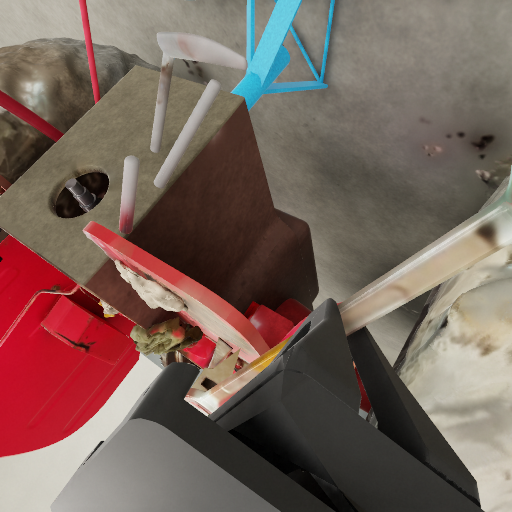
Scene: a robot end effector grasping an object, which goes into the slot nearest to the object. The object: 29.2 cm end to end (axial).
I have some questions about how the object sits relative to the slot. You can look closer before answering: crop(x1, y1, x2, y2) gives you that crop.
crop(80, 292, 300, 512)
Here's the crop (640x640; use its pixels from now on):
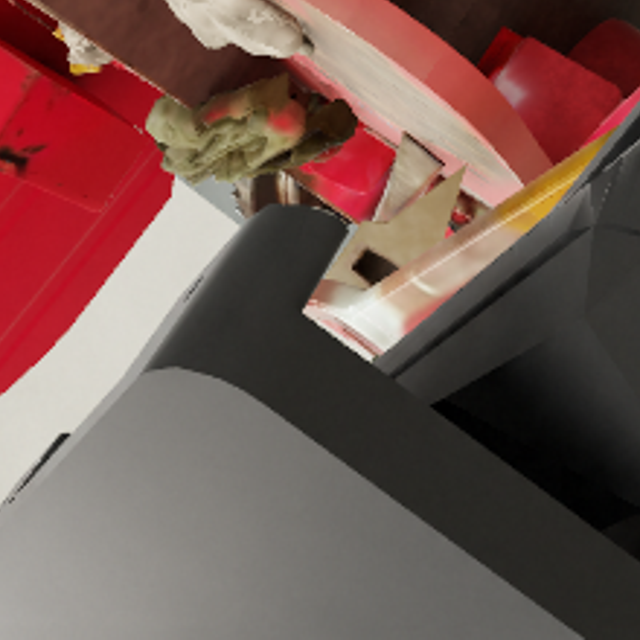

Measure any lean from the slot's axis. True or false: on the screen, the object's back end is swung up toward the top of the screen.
True

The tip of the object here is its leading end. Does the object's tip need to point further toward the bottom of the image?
No

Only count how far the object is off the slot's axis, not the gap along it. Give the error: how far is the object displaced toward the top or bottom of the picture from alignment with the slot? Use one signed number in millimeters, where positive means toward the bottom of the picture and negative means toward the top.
+11.0 mm

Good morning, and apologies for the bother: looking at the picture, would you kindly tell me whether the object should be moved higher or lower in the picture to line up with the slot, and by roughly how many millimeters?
Higher, by 11.0 mm

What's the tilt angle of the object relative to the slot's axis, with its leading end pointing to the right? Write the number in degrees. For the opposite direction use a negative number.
-23

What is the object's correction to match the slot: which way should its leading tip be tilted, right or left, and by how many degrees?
Right, 23 degrees

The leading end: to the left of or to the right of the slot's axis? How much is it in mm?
Left, 5.1 mm

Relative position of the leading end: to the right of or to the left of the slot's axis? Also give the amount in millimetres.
Left, 5.1 mm
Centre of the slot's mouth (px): (390,280)
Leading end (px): (337,344)
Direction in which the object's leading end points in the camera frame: [-0.45, 0.50, 0.74]
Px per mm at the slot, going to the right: 2.0

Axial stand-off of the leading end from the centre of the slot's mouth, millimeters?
Hard to tell when looking along the axis: roughly 247 to 307 mm. A side view would help.
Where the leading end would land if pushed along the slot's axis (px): (379,303)
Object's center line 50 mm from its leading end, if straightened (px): (319,361)
